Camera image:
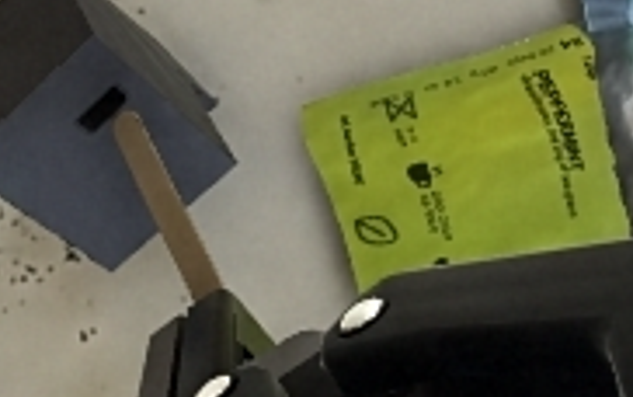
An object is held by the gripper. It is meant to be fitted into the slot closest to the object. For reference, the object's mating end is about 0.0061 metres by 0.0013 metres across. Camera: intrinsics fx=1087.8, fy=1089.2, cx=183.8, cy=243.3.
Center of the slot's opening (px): (102, 110)
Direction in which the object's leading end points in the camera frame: [-0.36, -0.74, 0.57]
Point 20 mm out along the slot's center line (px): (135, 175)
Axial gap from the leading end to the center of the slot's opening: 0.001 m
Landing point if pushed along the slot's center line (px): (119, 112)
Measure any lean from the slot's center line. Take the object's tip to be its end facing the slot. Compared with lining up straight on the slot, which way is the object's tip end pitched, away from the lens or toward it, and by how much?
Toward the lens, 10°
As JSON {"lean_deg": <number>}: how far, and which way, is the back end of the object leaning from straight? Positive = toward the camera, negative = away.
{"lean_deg": -10}
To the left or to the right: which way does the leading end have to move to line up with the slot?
Left
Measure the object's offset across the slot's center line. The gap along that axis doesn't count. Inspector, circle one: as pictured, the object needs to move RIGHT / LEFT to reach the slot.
Left
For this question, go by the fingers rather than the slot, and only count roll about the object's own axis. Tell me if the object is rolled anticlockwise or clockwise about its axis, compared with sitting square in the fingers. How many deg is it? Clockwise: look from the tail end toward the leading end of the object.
Can't tell exactly from this view: somewhere between 9 degrees clockwise and 21 degrees anticlockwise. I'd look again from closer, or from another side.
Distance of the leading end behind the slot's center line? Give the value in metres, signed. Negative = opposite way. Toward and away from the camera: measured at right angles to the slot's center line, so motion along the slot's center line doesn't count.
0.002
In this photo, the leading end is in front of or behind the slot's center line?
Behind
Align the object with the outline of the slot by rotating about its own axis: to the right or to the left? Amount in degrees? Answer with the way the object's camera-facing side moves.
Can't tell exactly from this view: somewhere between 10 degrees left and 20 degrees right. A closer look or another angle would help.
